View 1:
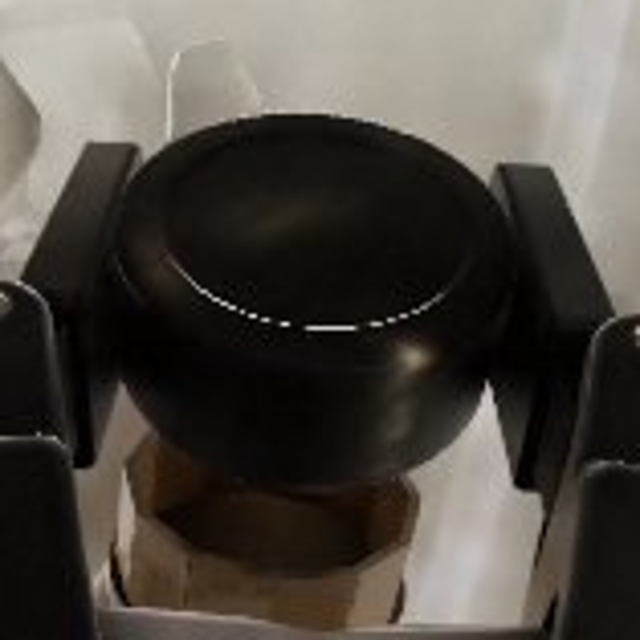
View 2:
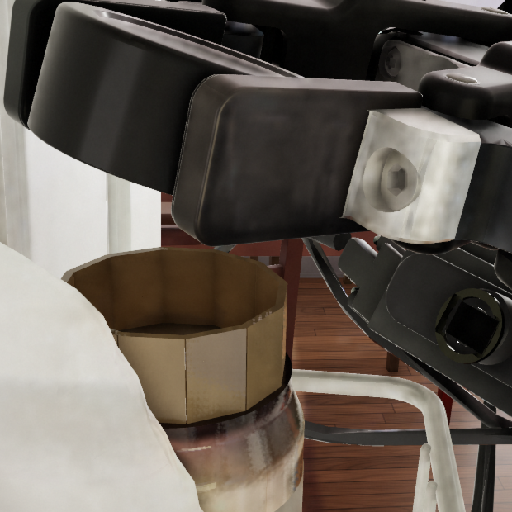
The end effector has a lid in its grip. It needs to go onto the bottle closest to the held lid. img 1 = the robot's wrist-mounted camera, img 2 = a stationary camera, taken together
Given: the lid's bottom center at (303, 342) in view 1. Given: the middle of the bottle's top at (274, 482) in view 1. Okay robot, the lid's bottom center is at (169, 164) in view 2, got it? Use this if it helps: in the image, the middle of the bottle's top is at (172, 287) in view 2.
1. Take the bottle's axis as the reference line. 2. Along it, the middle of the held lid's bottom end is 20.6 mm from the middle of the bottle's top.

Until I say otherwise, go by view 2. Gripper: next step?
Swing the lid's back end 17° left and 5° to the near side, pivoting on its bottom. Then guide it straight on.
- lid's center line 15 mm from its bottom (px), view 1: (312, 243)
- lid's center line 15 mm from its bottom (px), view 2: (196, 71)
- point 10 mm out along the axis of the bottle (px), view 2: (171, 229)
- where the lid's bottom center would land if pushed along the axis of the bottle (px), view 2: (170, 286)
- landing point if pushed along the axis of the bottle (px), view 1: (278, 482)
